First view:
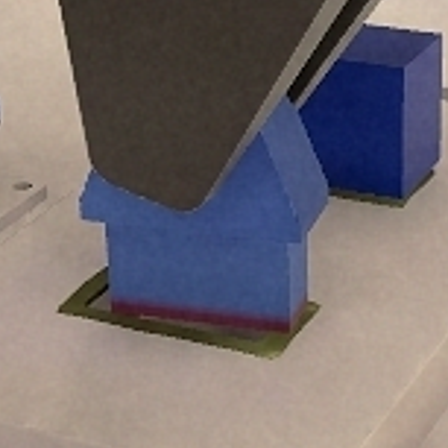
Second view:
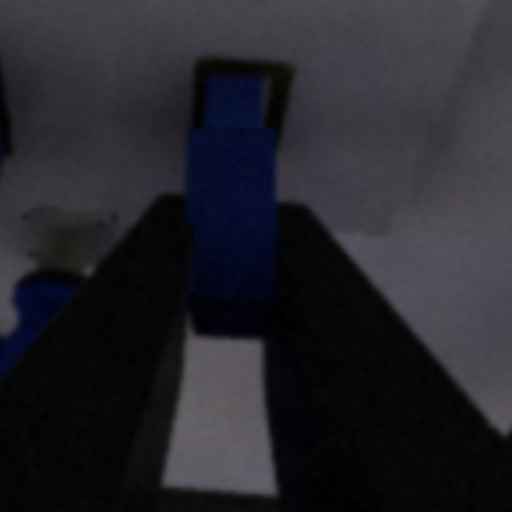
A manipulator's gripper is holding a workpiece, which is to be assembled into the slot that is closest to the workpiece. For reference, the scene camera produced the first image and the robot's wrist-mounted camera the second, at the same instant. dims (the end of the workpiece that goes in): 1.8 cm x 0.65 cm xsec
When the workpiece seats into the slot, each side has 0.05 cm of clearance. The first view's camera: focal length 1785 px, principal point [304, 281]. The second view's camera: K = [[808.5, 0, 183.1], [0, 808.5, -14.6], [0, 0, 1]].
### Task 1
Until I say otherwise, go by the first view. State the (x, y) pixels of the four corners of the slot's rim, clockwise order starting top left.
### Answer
[80, 305], [117, 273], [293, 309], [260, 343]

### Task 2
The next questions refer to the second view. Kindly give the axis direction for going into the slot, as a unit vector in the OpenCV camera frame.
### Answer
[0.06, -0.68, 0.73]

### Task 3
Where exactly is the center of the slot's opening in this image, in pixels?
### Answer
[236, 123]

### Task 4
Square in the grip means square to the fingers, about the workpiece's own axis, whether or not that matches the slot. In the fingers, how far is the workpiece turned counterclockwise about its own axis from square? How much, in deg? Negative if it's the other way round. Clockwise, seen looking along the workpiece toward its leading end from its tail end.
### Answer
+6.7

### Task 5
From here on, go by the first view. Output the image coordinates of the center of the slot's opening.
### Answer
[186, 307]

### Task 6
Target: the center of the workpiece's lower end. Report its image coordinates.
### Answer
[209, 307]

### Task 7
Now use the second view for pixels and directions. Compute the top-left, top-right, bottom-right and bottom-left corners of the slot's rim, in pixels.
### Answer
[212, 71], [275, 76], [257, 168], [202, 164]

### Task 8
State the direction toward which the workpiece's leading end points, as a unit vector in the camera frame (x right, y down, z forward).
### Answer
[0.07, -0.69, 0.72]

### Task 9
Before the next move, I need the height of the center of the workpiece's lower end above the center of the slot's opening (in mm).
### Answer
0.5

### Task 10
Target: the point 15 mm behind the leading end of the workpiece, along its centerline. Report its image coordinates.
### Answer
[234, 221]

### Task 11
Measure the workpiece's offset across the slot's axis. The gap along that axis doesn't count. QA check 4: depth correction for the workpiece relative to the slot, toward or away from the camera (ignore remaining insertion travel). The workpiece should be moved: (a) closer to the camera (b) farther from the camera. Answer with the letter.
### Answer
b

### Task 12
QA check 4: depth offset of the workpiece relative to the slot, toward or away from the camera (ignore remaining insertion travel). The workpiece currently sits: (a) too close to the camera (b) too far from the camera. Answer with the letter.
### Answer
a

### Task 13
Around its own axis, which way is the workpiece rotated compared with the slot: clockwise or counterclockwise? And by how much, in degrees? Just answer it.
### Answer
7.7° counterclockwise

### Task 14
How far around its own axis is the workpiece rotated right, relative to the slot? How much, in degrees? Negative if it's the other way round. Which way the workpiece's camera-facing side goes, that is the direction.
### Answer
-7.7

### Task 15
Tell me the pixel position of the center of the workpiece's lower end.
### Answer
[237, 113]

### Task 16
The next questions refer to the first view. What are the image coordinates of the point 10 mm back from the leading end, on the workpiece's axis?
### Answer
[205, 213]

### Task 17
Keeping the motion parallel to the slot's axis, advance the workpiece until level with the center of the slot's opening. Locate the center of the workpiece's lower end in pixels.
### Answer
[210, 311]

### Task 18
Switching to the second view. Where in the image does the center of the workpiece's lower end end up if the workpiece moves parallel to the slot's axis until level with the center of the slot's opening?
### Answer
[237, 110]

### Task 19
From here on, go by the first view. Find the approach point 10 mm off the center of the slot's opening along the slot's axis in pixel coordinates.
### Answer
[182, 213]

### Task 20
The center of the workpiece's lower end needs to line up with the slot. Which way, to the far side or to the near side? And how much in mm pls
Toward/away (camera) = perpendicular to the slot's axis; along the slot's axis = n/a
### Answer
1.1 mm to the far side

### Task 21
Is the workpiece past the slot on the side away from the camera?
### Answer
No
